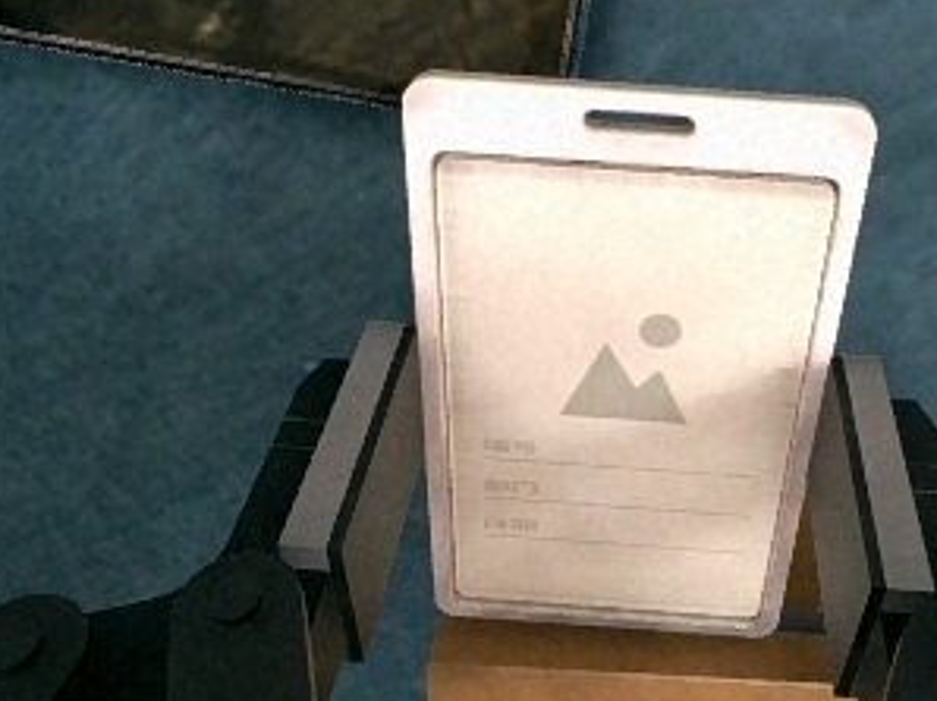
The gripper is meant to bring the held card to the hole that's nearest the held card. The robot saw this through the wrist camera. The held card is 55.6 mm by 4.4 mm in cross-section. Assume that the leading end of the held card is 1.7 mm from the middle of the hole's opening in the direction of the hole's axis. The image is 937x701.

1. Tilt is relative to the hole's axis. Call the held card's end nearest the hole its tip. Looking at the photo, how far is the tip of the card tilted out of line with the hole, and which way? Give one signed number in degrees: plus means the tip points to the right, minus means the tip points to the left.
-2°
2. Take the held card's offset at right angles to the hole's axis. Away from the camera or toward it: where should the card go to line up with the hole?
Away from it
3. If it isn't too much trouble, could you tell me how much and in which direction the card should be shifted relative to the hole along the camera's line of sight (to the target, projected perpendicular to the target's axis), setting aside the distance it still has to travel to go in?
3.3 mm away from the camera
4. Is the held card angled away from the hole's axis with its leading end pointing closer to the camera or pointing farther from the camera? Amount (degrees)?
9° farther
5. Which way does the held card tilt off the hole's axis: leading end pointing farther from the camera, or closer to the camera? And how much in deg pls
9° farther
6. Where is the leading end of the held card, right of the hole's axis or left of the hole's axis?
left
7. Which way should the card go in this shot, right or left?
It should go right.
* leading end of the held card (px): (606, 617)
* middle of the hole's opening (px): (675, 614)
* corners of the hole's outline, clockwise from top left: (511, 595), (840, 612), (845, 635), (506, 617)
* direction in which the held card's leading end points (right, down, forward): [-0.06, 0.87, 0.50]
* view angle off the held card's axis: 37°
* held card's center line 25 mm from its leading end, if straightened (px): (610, 490)
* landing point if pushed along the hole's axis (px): (606, 625)
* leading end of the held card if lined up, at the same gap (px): (676, 606)
